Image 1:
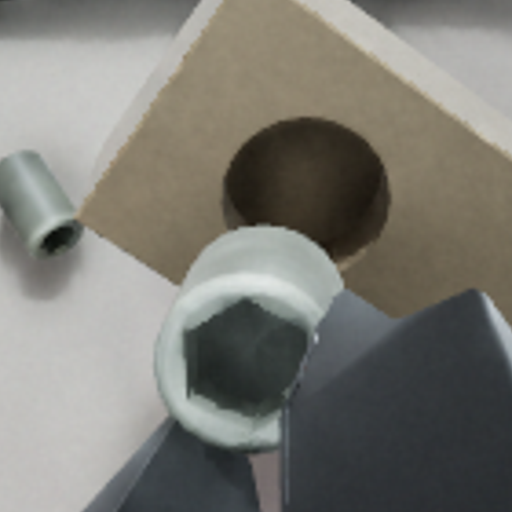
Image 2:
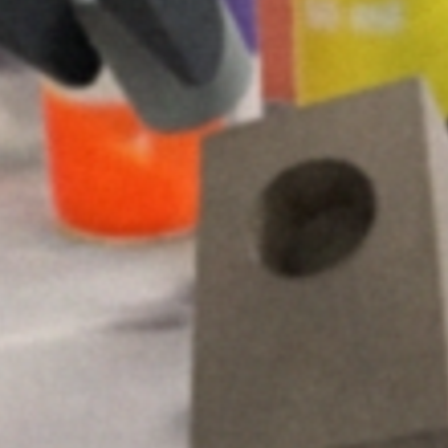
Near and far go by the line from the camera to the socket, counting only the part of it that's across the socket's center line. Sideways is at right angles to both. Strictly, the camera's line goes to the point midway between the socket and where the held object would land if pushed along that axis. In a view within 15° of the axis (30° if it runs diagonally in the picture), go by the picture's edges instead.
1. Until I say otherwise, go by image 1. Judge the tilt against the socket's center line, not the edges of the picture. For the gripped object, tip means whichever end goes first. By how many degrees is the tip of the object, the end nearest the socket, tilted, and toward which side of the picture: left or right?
4° to the right
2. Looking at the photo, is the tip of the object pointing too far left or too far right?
It's pointing too far right.
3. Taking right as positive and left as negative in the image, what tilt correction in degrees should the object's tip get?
-4°
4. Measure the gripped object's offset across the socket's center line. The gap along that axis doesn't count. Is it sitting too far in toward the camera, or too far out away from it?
Too far out away from it
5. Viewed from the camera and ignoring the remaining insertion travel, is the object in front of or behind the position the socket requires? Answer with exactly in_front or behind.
behind
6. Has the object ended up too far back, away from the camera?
Yes
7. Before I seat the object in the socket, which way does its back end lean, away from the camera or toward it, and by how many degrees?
Toward the camera, by 6 degrees.
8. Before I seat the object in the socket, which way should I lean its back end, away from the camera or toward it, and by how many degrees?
Away from the camera, by 6 degrees.
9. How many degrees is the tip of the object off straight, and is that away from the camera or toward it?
6°, away from the camera
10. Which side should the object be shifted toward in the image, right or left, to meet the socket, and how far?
Right, 4.3 mm
